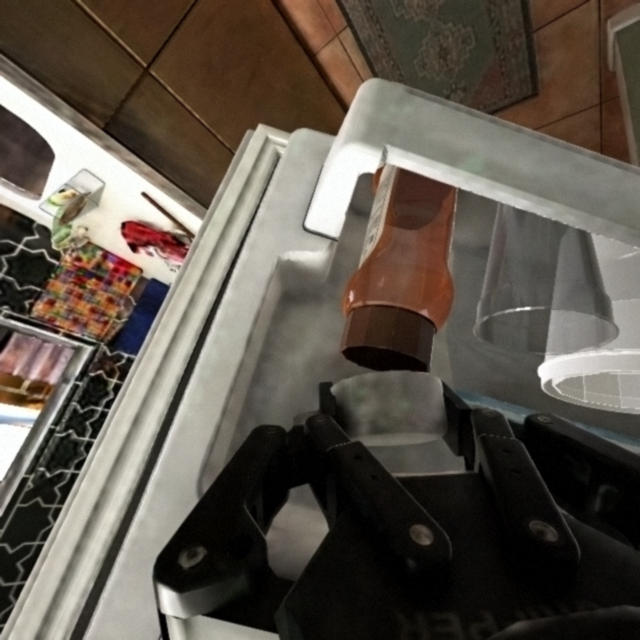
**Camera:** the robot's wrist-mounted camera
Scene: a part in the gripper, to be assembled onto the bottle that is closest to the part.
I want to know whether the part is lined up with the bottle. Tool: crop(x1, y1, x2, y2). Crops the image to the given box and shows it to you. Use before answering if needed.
crop(280, 310, 450, 480)
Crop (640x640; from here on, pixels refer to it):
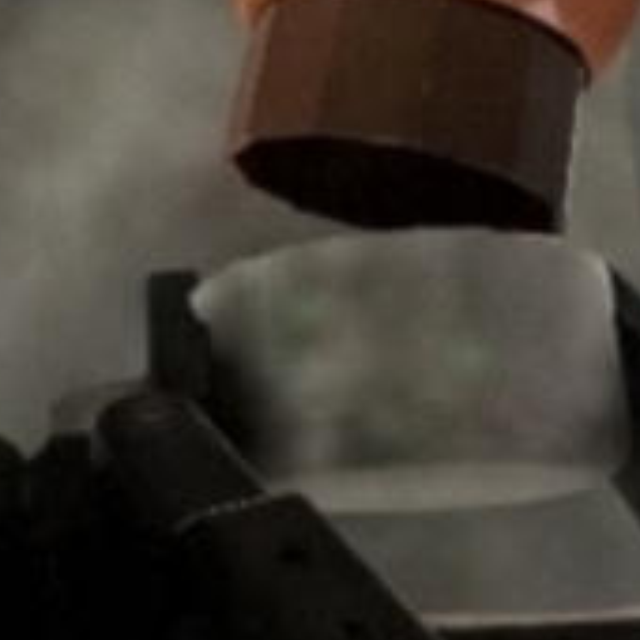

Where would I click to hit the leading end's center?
(391, 296)

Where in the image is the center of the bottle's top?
(387, 195)

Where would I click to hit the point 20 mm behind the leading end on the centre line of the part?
(412, 454)

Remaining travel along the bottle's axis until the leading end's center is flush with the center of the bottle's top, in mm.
14.2 mm

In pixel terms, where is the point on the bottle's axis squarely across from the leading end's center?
(369, 294)

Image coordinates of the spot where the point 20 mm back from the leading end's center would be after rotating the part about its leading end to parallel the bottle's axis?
(364, 451)

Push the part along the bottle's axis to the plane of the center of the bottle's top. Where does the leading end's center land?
(409, 194)

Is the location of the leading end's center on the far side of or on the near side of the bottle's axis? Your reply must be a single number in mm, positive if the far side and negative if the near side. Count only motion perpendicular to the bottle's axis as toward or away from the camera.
-2.7

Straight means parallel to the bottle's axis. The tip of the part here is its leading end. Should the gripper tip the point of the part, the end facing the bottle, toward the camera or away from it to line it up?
Toward the camera

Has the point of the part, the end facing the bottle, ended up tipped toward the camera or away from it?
Away from it

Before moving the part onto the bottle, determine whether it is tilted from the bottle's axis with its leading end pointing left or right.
left

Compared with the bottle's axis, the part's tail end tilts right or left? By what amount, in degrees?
right, 16.4°
